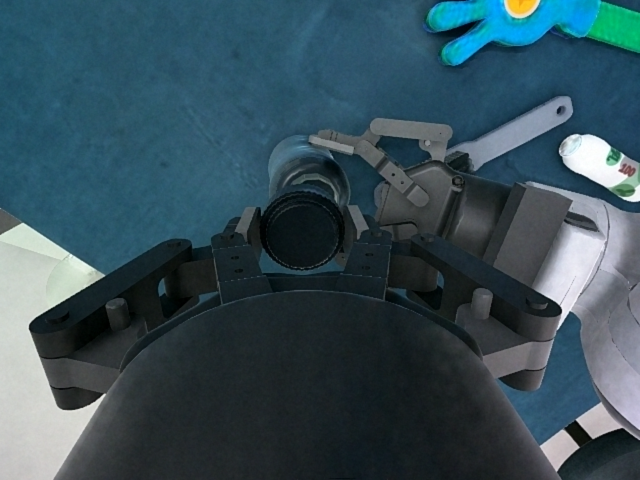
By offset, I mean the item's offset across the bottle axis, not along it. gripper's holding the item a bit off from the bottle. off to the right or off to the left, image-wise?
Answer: to the left

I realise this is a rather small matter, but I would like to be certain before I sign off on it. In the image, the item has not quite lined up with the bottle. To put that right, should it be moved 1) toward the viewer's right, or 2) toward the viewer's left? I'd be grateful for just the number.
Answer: 1

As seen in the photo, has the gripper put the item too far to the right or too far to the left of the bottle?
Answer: It has put it too far to the left.

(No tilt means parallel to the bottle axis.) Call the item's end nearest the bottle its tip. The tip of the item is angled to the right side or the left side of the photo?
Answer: It is angled to the right side.

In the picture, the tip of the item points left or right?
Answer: right

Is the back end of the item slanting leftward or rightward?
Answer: It slants leftward.

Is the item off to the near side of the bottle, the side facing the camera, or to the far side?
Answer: near
